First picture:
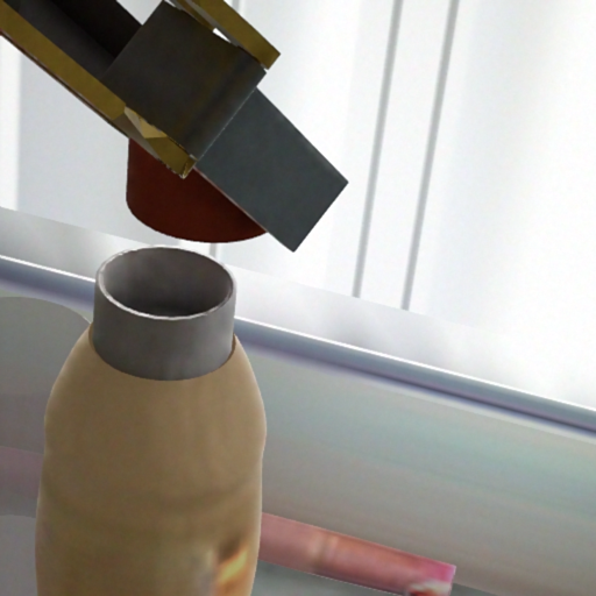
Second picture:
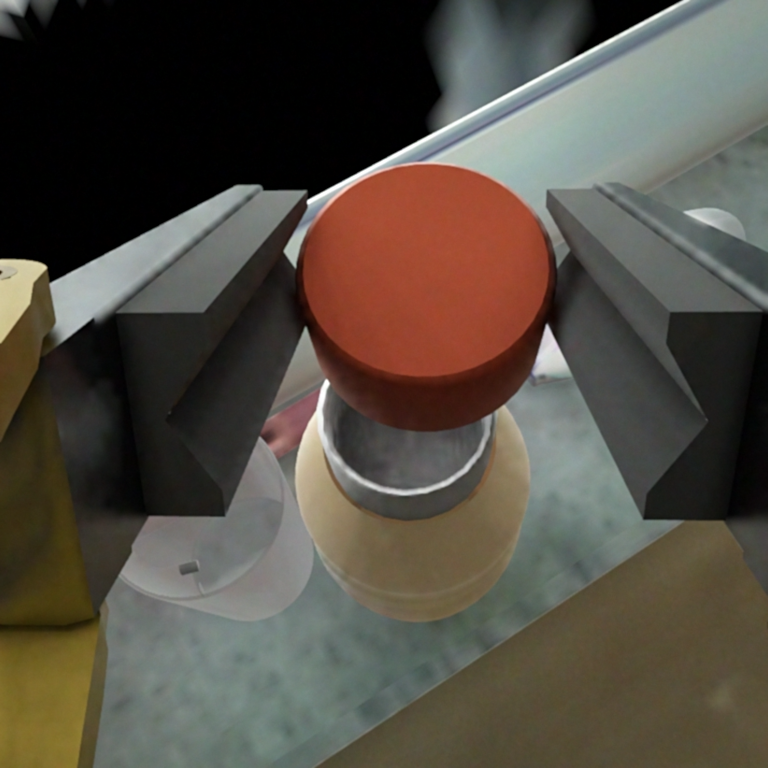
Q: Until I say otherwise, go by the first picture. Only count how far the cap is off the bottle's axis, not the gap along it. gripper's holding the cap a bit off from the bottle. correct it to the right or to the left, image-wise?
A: to the left
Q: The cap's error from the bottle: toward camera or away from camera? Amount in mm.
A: Away from camera, 1.8 mm.
